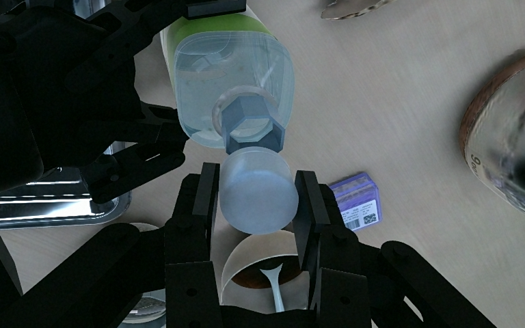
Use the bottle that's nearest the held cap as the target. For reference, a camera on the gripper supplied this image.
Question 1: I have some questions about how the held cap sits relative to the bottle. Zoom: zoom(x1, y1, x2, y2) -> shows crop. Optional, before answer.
zoom(200, 80, 340, 220)
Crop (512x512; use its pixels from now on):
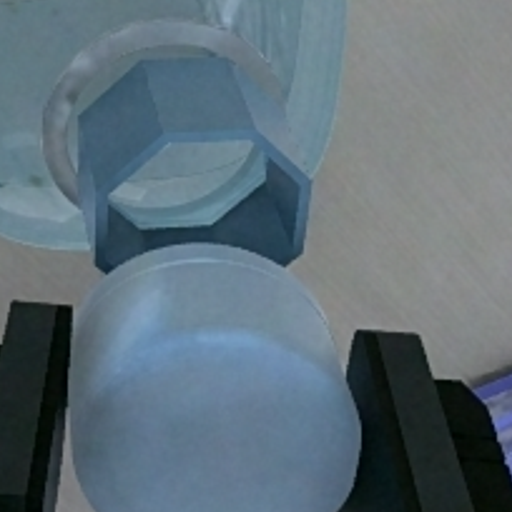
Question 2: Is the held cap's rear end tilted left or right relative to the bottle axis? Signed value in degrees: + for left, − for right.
7.2
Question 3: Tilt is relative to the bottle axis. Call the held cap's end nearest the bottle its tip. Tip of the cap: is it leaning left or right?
Right.
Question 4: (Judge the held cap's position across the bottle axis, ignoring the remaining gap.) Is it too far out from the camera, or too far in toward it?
Too far out from the camera, 12.8 mm.
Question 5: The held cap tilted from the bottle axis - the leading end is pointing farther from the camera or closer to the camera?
farther
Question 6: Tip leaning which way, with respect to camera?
Away from the camera.
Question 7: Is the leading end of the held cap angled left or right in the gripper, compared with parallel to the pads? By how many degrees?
right, 0.1°
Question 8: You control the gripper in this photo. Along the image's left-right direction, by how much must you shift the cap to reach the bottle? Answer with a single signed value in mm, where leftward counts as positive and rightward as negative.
-4.8 mm
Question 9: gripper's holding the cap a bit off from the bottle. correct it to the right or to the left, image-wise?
to the right
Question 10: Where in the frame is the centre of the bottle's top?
[202, 224]
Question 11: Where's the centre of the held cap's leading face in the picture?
[199, 360]
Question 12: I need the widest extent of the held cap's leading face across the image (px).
269 px
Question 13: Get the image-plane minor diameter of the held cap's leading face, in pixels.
226 px
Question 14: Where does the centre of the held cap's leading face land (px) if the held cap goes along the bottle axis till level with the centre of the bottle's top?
[186, 313]
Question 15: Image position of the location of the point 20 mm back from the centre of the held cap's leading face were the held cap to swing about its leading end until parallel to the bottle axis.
[232, 479]
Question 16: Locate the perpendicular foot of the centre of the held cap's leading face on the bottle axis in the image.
[216, 269]
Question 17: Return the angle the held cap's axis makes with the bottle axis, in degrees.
13.2°
